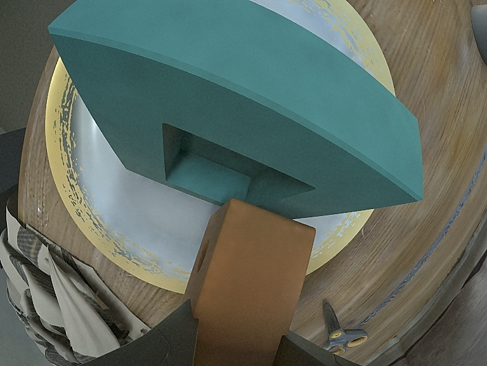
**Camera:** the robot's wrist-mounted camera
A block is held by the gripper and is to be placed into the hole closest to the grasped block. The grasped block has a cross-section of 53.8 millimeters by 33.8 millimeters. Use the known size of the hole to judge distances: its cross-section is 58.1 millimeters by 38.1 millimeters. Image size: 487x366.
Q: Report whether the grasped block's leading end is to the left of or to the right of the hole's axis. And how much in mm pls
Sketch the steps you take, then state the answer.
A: Leading end at [253, 220], hole at [217, 183]
Gap along the axis ≈ 4.1 mm
Pushed straight in, it lands at [256, 212]
Its miss has a component of 44.7 px right
Scale that way ≈ 2.54 px/mm
Offset = 44.7 / 2.54 = 17.6 mm
So: Right, 17.6 mm
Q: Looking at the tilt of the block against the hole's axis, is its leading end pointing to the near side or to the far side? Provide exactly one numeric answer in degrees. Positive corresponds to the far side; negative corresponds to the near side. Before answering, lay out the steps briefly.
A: Leading end at [253, 220]
50 mm back along its center line: [220, 325]
If it were straight, that would be at [221, 323]
The difference has a component of 1.8 px to the near side
At about 0.74 px/mm, that's 1.8 / 0.74 = 2.4 mm
Its back end leans asin(2.4 / 50) = 3° that way, so its leading end points to the far side
So: 3
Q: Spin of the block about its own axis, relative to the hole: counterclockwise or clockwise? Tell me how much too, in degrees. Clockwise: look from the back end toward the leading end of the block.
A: Counterclockwise, 4 degrees
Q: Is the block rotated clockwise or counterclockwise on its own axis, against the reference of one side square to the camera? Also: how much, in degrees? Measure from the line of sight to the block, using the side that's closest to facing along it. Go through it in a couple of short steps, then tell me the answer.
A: Across its leading end, its midline runs from [218, 208] to [285, 232]
Square to the camera, that would run from [218, 210] to [288, 231]
So it's rolled about 16° clockwise
So: Clockwise, 16 degrees
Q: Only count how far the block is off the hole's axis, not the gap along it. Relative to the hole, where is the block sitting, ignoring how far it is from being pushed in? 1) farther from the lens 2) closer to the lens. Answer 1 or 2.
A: 1
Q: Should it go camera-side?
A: Yes.
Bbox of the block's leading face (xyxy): [210, 195, 317, 234]
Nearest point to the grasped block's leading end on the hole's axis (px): [213, 195]
